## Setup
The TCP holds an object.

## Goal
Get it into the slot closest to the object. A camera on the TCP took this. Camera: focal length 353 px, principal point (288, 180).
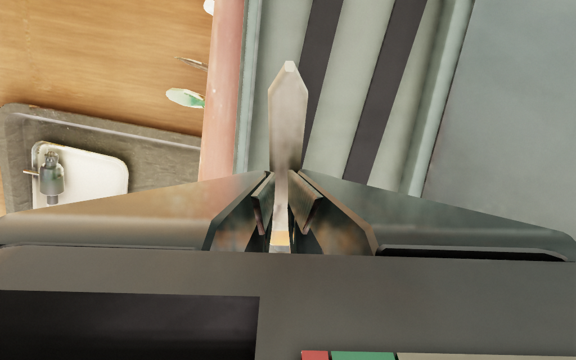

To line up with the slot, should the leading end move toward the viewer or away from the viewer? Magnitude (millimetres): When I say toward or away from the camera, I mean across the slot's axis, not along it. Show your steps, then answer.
Leading end at (280, 242), slot at (287, 247)
Gap along the axis ≈ 5.0 mm
Pushed straight in, it lands at (280, 248)
Its miss has a component of 1.1 px toward the viewer
Scale that way ≈ 2.11 px/mm
Offset = 1.1 / 2.11 = 0.5 mm
Answer: Away, 0.5 mm

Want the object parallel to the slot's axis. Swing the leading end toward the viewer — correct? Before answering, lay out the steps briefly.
If it were straight, the object would be seen about 30° from end-on
It's seen about 24° from end-on
Its rear end leans 30 - 24 = 6° toward the viewer, so its leading end points away from the viewer
Answer: Yes

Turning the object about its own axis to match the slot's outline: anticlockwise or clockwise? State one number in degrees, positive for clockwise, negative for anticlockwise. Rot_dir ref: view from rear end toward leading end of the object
4

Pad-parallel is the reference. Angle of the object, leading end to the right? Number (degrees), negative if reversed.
0

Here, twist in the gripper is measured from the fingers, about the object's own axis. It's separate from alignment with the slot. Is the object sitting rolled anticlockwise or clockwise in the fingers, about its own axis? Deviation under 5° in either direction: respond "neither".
neither
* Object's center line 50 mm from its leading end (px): (284, 172)
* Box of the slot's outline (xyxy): [274, 242, 300, 252]
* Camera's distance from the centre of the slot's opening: 15.1 cm
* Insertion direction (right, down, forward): [-0.04, 0.64, 0.76]
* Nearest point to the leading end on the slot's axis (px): (288, 241)
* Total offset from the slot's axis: 3.1 mm
